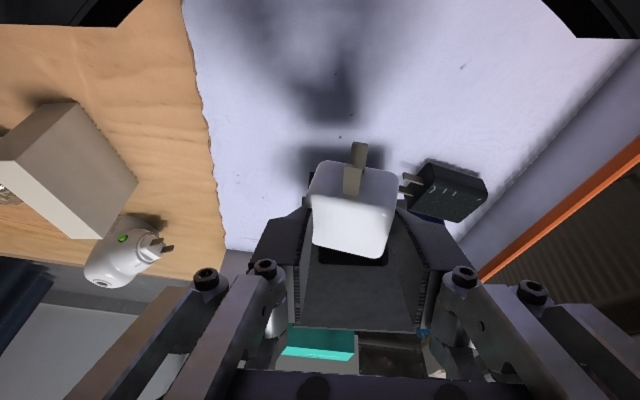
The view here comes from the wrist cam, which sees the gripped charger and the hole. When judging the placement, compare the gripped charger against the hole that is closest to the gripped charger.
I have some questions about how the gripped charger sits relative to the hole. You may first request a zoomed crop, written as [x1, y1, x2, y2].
[230, 150, 400, 320]
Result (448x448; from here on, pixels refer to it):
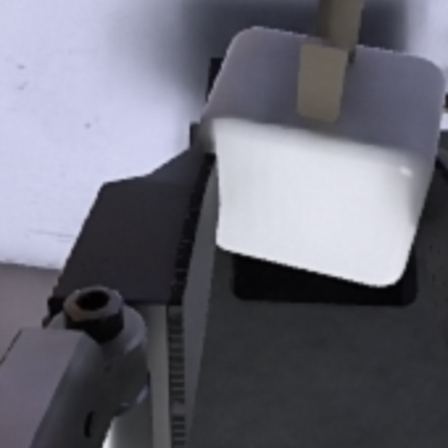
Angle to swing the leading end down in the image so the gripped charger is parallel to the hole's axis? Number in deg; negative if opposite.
-17
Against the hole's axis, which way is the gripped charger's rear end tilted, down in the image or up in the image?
up
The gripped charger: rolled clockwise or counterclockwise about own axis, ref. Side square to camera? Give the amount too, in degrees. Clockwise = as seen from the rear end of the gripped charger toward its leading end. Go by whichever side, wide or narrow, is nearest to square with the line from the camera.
clockwise, 8 degrees
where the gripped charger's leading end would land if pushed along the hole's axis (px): [309, 239]
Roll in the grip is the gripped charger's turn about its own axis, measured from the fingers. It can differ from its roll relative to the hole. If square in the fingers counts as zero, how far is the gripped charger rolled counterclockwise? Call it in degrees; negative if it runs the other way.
-13
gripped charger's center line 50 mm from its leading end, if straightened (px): [333, 114]
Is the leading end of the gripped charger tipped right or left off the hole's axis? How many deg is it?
left, 1 degree
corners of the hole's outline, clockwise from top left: [235, 181], [413, 187], [418, 307], [229, 300]
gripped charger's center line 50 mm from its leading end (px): [333, 25]
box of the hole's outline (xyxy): [229, 181, 418, 307]
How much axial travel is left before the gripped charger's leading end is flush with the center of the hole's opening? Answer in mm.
Unclear from nearly end-on: probably 4 to 21 mm. A side view would help.
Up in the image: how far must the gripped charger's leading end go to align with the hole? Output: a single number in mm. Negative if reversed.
-1
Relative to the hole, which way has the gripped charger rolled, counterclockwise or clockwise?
clockwise
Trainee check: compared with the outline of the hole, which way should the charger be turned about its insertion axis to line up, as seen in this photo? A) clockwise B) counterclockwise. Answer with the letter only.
B
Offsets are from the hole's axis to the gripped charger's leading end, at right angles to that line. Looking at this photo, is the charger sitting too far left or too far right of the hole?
It's sitting too far left.
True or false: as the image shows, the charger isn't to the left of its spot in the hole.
False
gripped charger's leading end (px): [312, 222]
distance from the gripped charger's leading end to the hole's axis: 3 mm
